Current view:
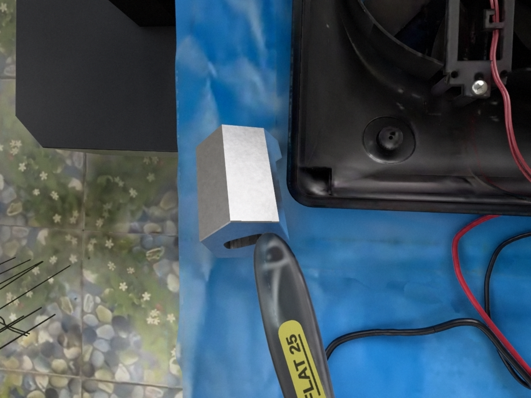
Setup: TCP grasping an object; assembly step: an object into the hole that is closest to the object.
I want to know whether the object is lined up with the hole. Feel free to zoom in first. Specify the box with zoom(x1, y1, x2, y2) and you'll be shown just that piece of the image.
zoom(120, 128, 390, 398)
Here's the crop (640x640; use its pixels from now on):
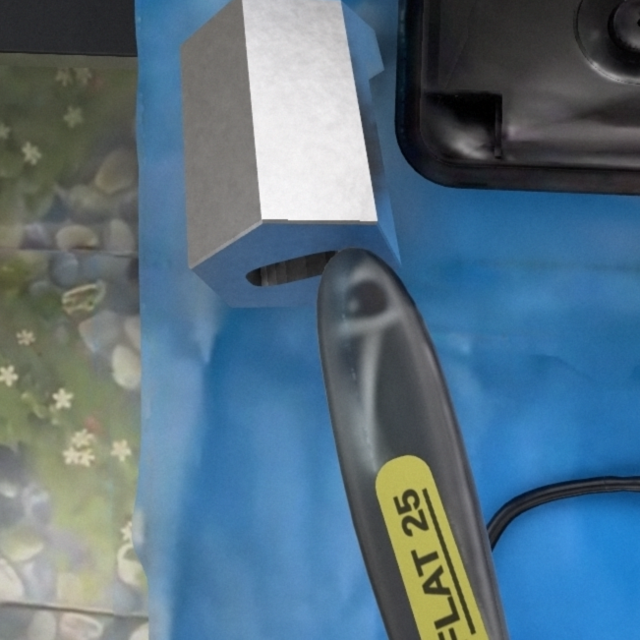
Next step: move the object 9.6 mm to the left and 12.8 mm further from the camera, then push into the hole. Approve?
No. Tilt the object's tail end 6 deg to the left, pivoting on its leading end. Then make that move, and guide it straight in.
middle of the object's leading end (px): [347, 250]
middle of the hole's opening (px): [299, 269]
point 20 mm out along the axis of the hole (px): [309, 365]
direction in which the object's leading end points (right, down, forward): [-0.23, -0.82, 0.52]
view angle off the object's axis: 64 deg
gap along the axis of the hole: 3.5 mm
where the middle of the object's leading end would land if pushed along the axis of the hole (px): [344, 233]
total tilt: 6 deg
